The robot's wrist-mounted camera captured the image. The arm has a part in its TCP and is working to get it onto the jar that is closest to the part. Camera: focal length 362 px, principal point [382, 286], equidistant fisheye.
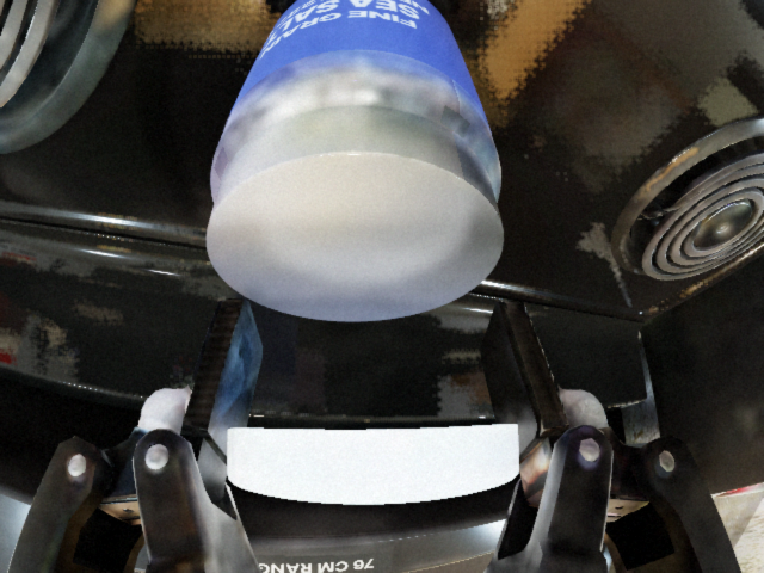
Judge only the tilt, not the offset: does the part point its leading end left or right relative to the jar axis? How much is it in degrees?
Right, 1 degree

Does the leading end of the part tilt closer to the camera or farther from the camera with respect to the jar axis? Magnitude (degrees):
Closer, 3 degrees

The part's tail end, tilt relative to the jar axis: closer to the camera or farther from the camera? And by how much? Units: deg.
Farther, 3 degrees

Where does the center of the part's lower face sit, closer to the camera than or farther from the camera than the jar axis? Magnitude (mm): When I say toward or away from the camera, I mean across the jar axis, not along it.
Farther, 25.4 mm

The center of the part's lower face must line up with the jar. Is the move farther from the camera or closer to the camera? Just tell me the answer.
Closer
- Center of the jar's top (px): [355, 268]
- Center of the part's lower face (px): [372, 434]
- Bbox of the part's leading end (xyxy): [228, 422, 517, 436]
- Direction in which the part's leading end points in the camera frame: [-0.02, -0.91, 0.42]
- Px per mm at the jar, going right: 5.1
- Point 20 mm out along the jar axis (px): [356, 368]
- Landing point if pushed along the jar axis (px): [369, 318]
